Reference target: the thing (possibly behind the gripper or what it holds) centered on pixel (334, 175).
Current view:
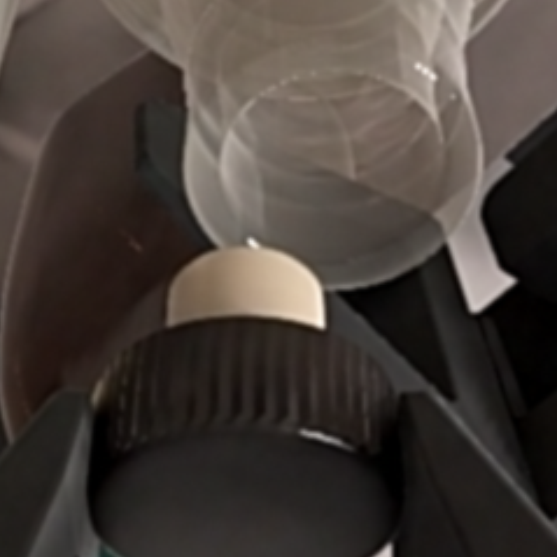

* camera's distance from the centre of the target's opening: 12.2 cm

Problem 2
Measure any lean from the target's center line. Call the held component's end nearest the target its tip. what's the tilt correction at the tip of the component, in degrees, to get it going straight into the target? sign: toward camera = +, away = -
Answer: -8.5°

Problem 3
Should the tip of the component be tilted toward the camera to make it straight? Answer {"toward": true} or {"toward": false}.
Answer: {"toward": false}
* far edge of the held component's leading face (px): (248, 343)
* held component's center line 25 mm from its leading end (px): (245, 500)
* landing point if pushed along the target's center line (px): (246, 265)
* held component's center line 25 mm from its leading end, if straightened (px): (242, 474)

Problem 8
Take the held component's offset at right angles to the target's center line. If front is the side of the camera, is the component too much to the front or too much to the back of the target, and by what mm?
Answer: Too much to the back, 11.1 mm.

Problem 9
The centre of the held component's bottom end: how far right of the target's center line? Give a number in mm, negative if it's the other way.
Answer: -9.2

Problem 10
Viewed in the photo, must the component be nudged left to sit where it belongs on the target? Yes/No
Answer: No
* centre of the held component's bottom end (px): (245, 294)
